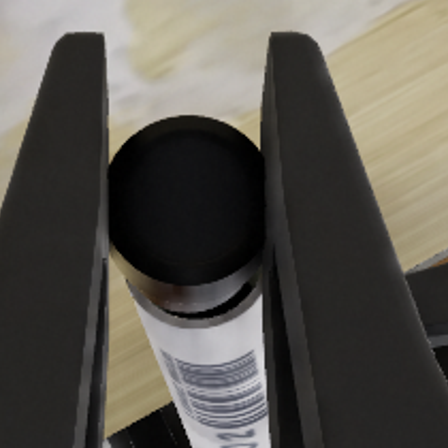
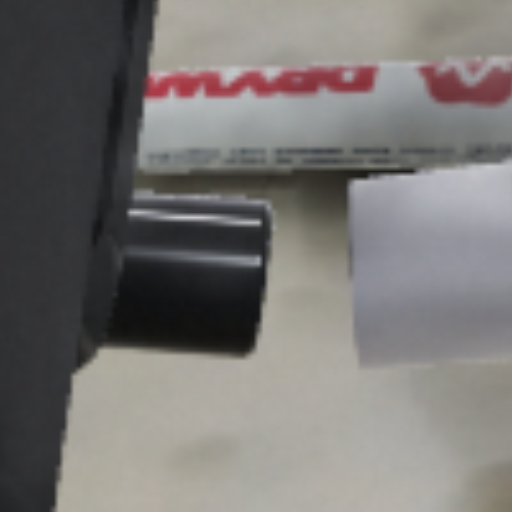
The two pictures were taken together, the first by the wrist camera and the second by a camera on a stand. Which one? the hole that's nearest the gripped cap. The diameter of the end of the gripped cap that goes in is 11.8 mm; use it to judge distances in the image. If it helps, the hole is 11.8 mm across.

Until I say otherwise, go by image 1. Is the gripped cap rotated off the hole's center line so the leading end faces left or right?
Left

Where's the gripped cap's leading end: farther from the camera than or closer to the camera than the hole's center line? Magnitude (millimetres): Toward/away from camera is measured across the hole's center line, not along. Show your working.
Image 1: leading end at (189, 247), hole at (198, 256)
Image 2: leading end at (262, 280), hole at (356, 276)
Let g be the gap along the axis, d the offset away from image 1's camera, and s the offset to the right in image 1
s ≈ -0.6 mm
In image 1 it looks 1.0 mm out along the axis: 0.36 g + 0.93 d = 1.0
In image 2 it looks 6.6 mm out along the axis: 1.0 g - 0.04 d - 0.03 s = 6.6
Solving: g = 6.5 mm, d = -1.5 mm
Final answer: 1.5 mm closer

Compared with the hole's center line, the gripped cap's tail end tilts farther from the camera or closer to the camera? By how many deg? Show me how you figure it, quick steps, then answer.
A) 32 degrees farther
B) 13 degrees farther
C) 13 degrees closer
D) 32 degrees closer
If it were straight, the gripped cap would be seen about 22° from end-on
It's seen about 9° from end-on
Its tail end leans 22 - 9 = 13° closer to the camera, so its leading end points farther from the camera
Final answer: C

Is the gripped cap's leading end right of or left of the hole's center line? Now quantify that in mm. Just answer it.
0.6 mm left
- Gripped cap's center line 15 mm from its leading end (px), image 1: (189, 218)
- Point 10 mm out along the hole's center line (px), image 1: (187, 217)
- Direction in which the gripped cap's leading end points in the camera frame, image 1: [-0.11, 0.24, 0.96]
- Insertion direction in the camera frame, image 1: [0.00, 0.43, 0.90]
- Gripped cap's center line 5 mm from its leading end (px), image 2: (194, 276)
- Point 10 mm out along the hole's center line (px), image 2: (217, 290)
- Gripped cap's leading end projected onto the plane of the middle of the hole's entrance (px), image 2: (354, 271)
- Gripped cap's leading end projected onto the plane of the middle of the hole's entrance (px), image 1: (196, 272)

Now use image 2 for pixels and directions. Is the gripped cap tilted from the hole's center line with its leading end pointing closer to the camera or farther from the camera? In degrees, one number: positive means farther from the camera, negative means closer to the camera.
9

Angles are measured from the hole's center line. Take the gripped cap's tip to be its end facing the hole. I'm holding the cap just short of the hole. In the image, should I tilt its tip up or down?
Up

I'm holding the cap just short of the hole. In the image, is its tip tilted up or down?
Down
